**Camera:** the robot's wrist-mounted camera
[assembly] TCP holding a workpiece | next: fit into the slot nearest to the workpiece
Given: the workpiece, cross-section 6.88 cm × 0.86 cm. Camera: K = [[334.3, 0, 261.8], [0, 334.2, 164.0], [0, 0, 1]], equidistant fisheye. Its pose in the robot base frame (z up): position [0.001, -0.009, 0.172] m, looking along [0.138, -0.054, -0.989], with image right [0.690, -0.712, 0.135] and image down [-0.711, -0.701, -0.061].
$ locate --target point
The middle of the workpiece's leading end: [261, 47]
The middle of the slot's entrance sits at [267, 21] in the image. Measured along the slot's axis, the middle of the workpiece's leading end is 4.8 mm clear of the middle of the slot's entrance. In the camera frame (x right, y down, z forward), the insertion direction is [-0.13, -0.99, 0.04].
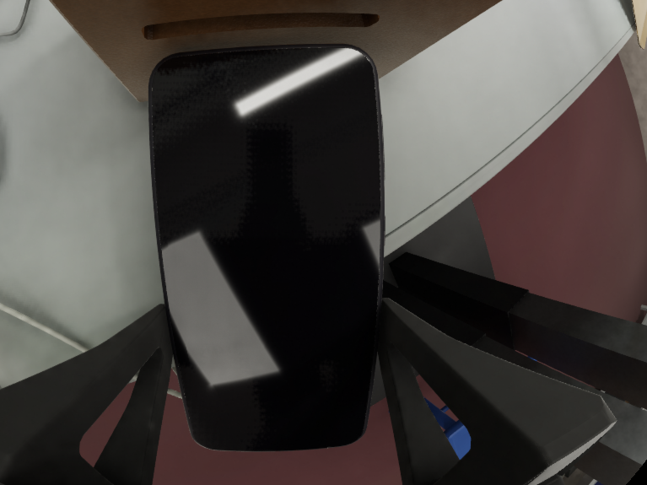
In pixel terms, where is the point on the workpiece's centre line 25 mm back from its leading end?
[265, 131]
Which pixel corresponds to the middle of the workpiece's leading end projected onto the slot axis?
[270, 36]
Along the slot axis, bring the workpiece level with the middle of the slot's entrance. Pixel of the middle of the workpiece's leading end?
[259, 33]
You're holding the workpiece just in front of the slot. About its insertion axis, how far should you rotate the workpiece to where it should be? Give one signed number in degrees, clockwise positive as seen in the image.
+9.9°
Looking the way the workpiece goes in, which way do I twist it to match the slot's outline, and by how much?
Clockwise, 9.9°
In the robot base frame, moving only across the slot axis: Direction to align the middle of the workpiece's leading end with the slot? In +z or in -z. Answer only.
+z
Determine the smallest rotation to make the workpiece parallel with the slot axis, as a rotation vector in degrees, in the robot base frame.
[-4, 3, 4]
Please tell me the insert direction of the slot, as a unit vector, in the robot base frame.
[0.62, 0.78, 0.00]
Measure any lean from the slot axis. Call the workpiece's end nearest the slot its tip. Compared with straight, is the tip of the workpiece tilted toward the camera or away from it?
The tip is tilted 4.0° toward the camera.
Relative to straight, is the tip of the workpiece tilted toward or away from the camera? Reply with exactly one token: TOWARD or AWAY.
TOWARD
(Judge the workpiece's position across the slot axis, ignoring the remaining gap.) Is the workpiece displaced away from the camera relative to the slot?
Yes
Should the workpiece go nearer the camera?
Yes
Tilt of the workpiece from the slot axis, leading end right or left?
Right
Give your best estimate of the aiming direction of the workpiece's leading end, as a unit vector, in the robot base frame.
[0.68, 0.73, 0.09]
